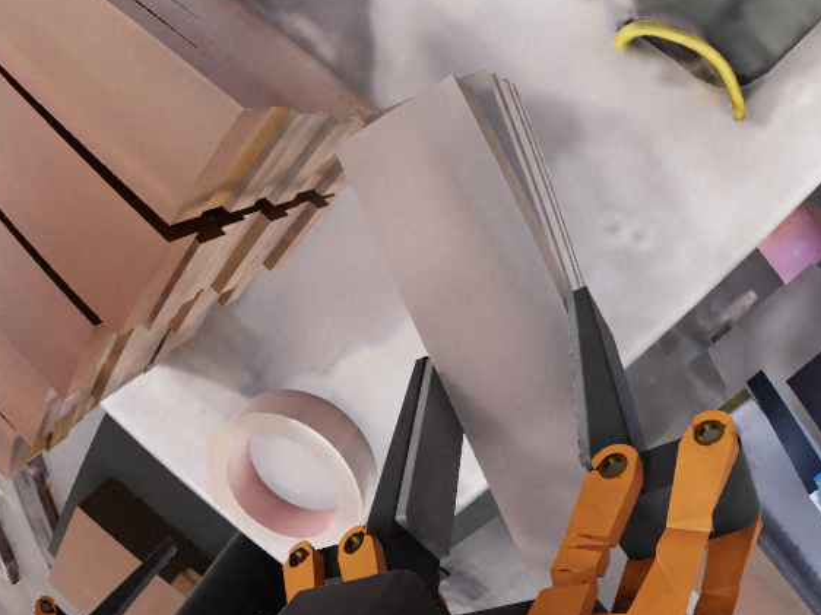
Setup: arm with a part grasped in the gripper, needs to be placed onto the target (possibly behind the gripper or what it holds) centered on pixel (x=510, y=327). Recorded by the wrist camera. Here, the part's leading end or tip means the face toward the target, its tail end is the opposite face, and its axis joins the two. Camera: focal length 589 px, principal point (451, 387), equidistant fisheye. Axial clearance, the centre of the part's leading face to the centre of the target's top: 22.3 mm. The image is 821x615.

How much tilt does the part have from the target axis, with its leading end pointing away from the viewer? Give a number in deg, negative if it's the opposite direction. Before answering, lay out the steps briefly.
Leading end at (524, 359)
10 mm back along its center line: (517, 365)
If it were straight, that would be at (522, 371)
The difference has a component of 3.8 px toward the viewer
At about 2.99 px/mm, that's 3.8 / 2.99 = 1.3 mm
Its tail end leans asin(1.3 / 10) = 7° that way, so its leading end points away from the viewer
Answer: 7
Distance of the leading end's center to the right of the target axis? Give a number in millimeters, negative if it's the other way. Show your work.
Leading end at (524, 359), target at (510, 327)
Gap along the axis ≈ 22.3 mm
Pushed straight on, it lands at (530, 335)
Its miss has a component of 20.9 px to the right
Scale that way ≈ 2.8 px/mm
Offset = 20.9 / 2.8 = 7.5 mm
Answer: 7.5
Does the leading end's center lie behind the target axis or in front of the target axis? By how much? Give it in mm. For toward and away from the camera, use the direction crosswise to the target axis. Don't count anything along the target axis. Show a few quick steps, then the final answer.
Leading end at (524, 359), target at (510, 327)
Gap along the axis ≈ 22.3 mm
Pushed straight on, it lands at (530, 335)
Its miss has a component of 3.1 px away from the viewer
Scale that way ≈ 2.63 px/mm
Offset = 3.1 / 2.63 = 1.2 mm
Answer: 1.2 mm behind
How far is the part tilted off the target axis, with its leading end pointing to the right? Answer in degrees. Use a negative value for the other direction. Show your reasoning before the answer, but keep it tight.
Leading end at (524, 359)
10 mm back along its center line: (517, 365)
If it were straight, that would be at (522, 371)
The difference has a component of 6.2 px to the left
At about 3.26 px/mm, that's 6.2 / 3.26 = 1.9 mm
Its tail end leans asin(1.9 / 10) = 11° that way, so its leading end points to the right
Answer: 11
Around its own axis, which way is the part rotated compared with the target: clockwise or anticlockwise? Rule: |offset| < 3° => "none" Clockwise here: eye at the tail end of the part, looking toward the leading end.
Anticlockwise
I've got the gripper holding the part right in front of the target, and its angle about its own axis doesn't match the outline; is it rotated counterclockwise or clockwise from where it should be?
It's rotated 8° counterclockwise from where it should be.
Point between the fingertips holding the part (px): (512, 347)
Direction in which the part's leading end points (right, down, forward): [0.35, -0.25, 0.90]
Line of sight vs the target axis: 20°
